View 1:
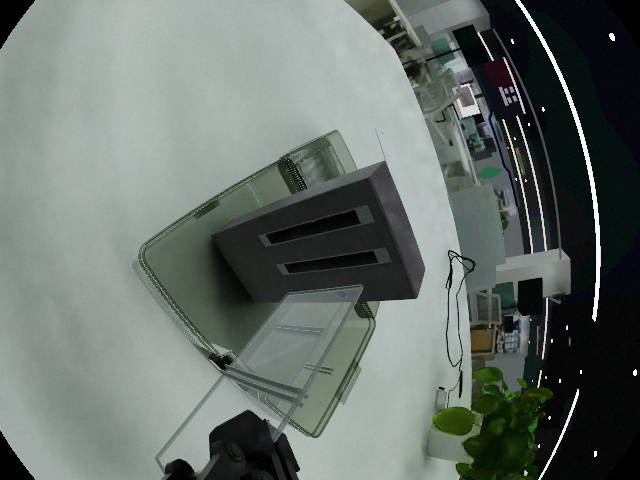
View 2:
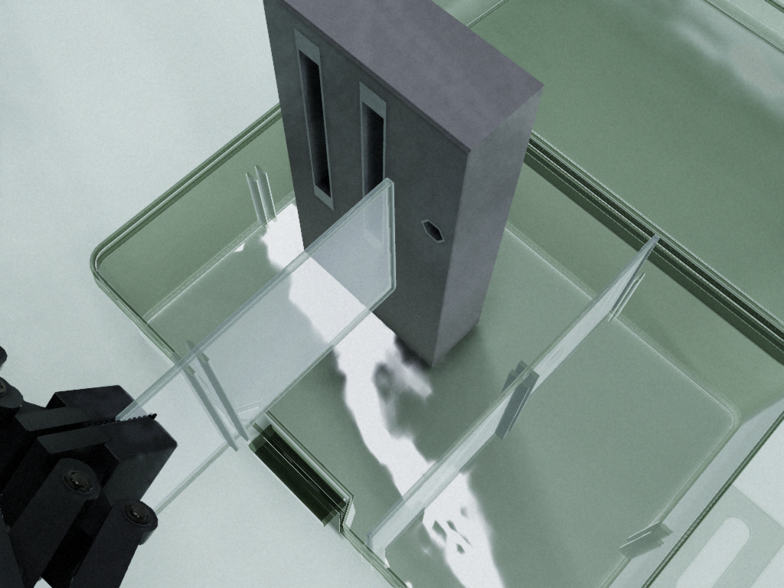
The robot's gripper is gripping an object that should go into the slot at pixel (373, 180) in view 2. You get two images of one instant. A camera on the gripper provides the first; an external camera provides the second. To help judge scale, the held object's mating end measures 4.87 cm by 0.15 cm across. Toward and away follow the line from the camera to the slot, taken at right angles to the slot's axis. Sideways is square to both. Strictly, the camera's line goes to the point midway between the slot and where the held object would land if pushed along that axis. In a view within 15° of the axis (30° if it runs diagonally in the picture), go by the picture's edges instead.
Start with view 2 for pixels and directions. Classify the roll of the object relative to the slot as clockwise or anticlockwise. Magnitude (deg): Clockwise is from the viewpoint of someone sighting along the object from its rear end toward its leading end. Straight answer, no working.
Anticlockwise, 3°

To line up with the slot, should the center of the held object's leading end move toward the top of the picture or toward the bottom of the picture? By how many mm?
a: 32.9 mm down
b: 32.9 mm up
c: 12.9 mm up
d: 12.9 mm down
c

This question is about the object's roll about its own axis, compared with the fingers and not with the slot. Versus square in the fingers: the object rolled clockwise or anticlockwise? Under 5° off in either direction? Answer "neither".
neither

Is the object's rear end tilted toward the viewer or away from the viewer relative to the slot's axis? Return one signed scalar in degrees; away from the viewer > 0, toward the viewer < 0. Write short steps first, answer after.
If it were straight, the object would be seen about 70° from end-on
It's seen about 69° from end-on
Its rear end leans 70 - 69 = 1° toward the viewer, so its leading end points away from the viewer
So: -1
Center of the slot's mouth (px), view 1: (325, 263)
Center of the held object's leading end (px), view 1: (321, 290)
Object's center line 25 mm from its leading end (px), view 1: (295, 328)
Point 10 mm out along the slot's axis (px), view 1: (315, 277)
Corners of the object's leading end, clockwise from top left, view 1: (287, 292), (362, 284), (364, 286), (288, 294)
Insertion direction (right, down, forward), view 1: [0.46, -0.53, 0.71]
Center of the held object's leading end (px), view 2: (392, 238)
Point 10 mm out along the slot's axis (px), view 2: (342, 207)
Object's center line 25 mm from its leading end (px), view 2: (315, 309)
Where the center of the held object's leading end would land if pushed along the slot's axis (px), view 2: (408, 224)
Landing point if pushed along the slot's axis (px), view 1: (326, 283)
